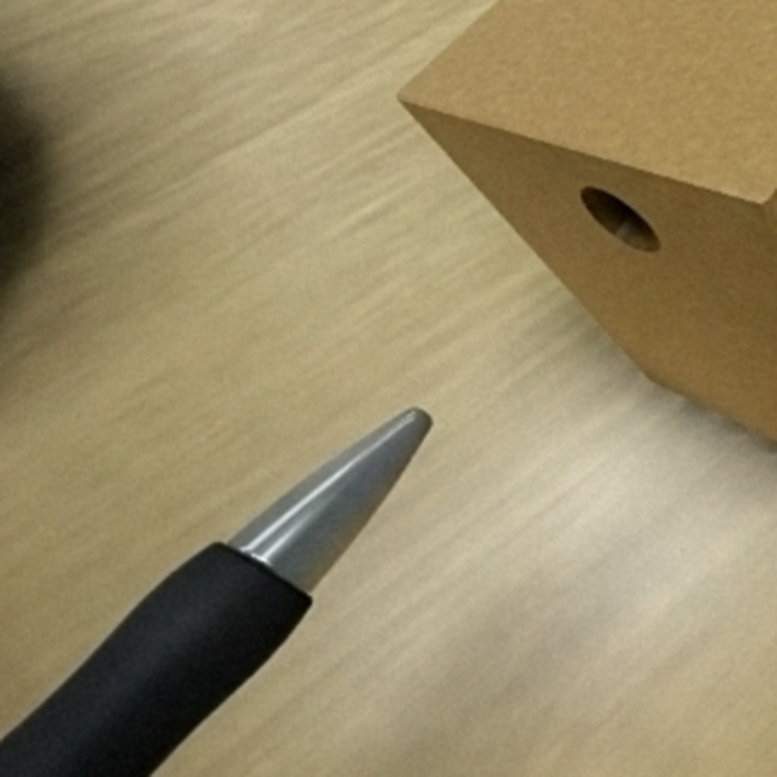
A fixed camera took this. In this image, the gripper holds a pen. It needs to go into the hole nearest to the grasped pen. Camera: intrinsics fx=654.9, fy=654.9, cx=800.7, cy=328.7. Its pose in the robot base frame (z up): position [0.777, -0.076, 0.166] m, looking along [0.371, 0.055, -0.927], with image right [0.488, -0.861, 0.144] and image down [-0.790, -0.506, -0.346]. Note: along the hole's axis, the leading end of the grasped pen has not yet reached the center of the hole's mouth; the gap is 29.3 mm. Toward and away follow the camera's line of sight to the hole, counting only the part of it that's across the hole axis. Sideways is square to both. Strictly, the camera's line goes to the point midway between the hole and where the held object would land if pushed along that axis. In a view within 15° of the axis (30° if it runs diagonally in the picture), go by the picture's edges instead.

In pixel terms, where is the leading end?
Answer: (423, 413)

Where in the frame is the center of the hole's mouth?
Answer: (620, 221)

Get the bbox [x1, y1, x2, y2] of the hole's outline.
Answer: [580, 187, 659, 252]

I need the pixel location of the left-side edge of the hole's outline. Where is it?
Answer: (581, 190)

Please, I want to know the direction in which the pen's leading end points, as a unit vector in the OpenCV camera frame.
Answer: [0.41, -0.68, 0.61]

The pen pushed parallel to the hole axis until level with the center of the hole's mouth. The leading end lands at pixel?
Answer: (598, 205)

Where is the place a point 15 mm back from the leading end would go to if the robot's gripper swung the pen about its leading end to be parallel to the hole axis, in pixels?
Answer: (310, 549)

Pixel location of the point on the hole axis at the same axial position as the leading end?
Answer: (450, 430)

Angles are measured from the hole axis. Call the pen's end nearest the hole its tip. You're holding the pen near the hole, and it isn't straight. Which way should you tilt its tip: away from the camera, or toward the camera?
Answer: toward

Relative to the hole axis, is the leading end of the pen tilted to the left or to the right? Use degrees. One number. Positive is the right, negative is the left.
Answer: 4.8

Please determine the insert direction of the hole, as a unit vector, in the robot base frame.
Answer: [1.00, 0.00, 0.00]

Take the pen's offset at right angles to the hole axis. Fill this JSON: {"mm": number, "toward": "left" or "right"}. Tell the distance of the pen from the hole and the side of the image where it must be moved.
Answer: {"mm": 3.0, "toward": "right"}

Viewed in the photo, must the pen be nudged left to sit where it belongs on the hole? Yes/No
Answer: No

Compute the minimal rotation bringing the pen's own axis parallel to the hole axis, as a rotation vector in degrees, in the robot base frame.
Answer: [0, -15, -1]

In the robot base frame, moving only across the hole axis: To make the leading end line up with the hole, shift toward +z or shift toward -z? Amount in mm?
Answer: 0.8 mm -z
